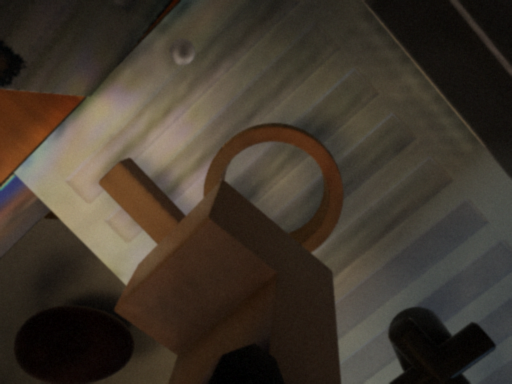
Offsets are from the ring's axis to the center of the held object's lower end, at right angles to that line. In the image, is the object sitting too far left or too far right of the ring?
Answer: Left
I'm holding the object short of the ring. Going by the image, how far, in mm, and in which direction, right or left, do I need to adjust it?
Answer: 7.4 mm, right
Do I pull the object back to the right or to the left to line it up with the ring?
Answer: right
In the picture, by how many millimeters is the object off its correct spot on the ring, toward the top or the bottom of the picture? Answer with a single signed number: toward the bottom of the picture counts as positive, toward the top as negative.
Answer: +6.5 mm
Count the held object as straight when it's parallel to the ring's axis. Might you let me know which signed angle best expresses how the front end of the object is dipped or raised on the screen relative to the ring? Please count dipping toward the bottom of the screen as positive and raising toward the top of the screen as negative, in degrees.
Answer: -15°
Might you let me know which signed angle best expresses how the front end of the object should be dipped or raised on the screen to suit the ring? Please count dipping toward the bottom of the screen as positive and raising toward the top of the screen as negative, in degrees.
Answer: +15°
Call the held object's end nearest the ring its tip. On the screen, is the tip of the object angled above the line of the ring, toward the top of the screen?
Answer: Yes
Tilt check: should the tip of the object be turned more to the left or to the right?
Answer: left
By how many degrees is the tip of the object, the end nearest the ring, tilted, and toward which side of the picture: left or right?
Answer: 3° to the right
